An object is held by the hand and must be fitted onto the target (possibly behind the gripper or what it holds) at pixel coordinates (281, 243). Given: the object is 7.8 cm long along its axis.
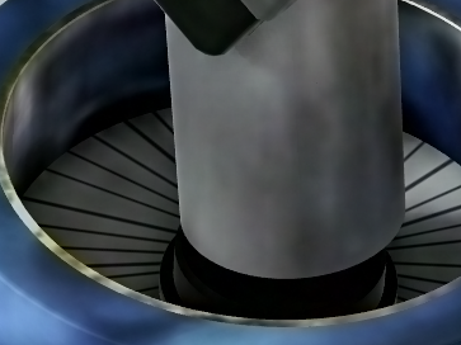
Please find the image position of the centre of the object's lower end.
[292, 210]

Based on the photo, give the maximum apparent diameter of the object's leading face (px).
225

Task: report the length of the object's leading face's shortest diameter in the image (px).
133

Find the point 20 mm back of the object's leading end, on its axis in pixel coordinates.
[286, 93]

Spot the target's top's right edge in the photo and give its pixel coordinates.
[388, 251]

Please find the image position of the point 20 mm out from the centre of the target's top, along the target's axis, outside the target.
[288, 134]

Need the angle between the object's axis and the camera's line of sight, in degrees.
54

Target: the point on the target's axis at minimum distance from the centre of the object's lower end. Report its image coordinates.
[282, 226]

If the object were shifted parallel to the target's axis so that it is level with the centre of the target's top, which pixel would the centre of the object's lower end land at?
[291, 227]

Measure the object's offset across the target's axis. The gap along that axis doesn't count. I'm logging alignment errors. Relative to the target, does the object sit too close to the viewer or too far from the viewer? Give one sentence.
It sits too far from the viewer.

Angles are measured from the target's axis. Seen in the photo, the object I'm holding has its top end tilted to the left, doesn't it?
Yes

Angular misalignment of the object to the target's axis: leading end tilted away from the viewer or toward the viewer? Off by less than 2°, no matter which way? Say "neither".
toward

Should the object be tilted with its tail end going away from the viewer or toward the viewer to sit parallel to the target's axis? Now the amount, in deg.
5° toward
